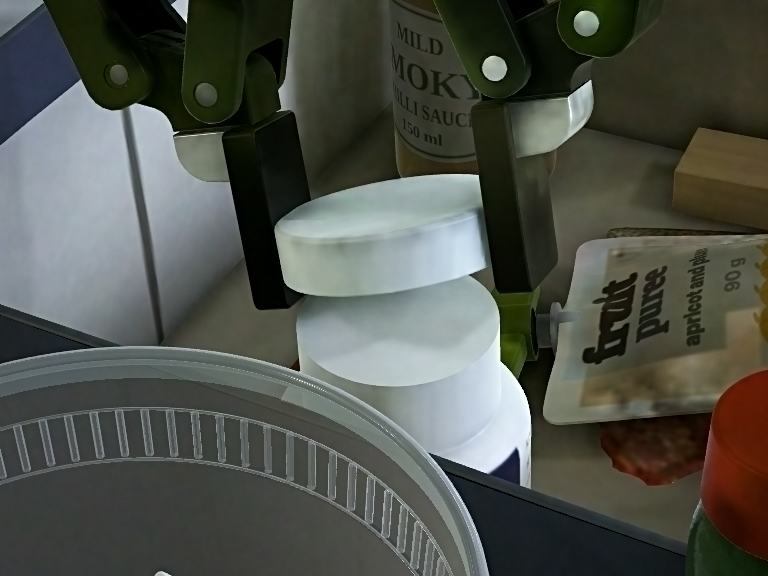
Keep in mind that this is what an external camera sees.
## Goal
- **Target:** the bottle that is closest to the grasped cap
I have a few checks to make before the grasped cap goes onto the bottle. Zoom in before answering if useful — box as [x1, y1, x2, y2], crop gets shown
[200, 100, 570, 470]
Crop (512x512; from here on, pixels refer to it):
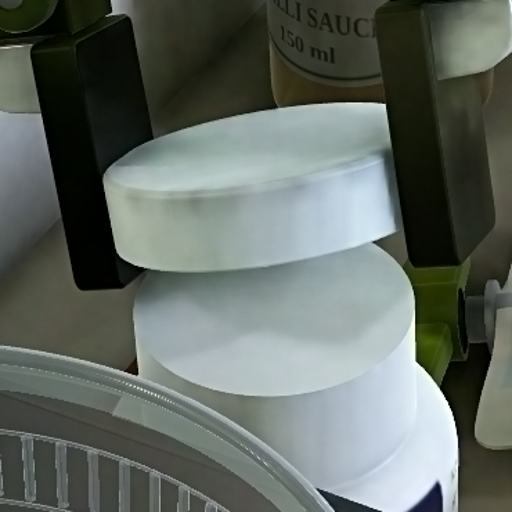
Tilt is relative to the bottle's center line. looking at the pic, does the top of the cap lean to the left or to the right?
left
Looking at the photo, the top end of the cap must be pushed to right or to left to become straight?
right
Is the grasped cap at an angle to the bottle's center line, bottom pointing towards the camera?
yes
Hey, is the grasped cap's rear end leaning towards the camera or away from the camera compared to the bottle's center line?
away
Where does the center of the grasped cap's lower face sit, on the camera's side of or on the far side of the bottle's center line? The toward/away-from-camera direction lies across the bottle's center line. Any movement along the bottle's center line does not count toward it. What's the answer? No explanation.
far side
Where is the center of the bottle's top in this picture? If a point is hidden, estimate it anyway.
(273, 304)
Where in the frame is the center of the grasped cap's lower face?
(276, 221)
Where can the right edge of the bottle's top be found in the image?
(415, 297)
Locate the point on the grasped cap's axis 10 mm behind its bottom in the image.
(264, 154)
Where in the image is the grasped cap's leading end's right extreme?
(437, 194)
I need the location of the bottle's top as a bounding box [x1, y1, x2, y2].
[135, 221, 413, 394]
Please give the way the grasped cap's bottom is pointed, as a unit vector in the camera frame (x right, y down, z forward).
[0.17, 0.95, 0.27]
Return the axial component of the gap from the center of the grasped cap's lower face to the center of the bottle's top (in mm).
11
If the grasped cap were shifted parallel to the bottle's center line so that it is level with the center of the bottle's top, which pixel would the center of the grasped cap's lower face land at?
(279, 285)
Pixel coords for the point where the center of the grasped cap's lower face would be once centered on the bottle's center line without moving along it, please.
(270, 241)
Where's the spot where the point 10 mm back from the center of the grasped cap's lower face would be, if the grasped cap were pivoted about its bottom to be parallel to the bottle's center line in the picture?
(273, 164)
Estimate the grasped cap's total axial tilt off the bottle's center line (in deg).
23
